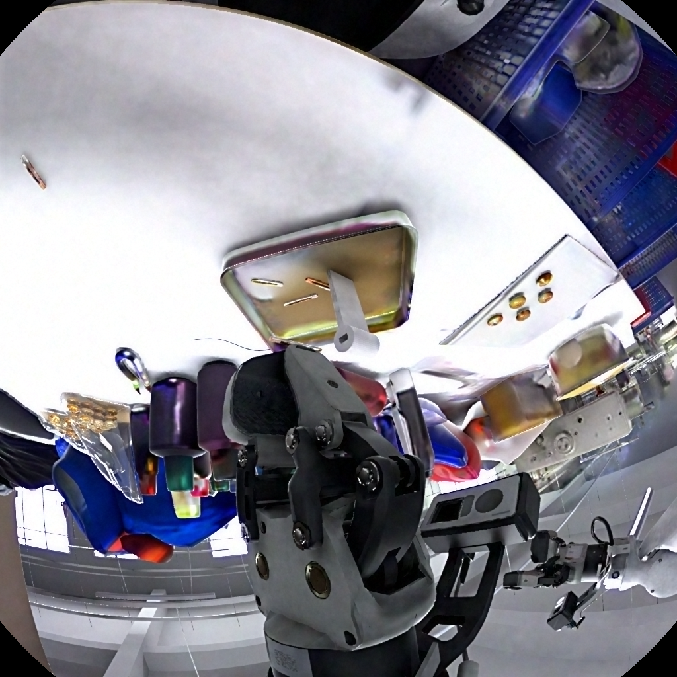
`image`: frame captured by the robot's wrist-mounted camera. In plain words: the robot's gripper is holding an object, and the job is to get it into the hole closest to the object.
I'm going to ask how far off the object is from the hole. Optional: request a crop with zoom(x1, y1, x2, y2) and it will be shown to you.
zoom(230, 270, 370, 410)
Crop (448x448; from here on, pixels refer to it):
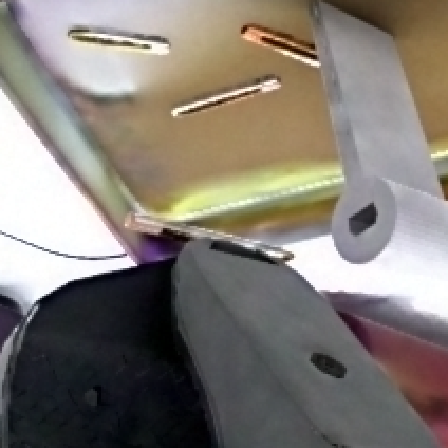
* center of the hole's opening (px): (362, 220)
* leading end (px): (292, 259)
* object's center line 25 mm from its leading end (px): (152, 225)
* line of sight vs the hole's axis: 46 degrees
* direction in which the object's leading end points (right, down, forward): [0.77, 0.21, 0.61]
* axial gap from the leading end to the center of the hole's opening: 1.85 cm
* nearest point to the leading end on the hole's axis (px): (283, 196)
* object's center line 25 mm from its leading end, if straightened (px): (160, 226)
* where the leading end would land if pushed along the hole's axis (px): (373, 278)

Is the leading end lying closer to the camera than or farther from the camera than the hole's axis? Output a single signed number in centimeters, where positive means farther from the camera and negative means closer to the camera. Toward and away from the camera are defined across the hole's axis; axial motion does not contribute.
-0.63

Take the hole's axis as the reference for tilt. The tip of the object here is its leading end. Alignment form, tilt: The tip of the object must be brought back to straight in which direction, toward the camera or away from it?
The tip must be brought back 6° away from the camera.

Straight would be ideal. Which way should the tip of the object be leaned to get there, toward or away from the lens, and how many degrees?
Away from the lens, 6°
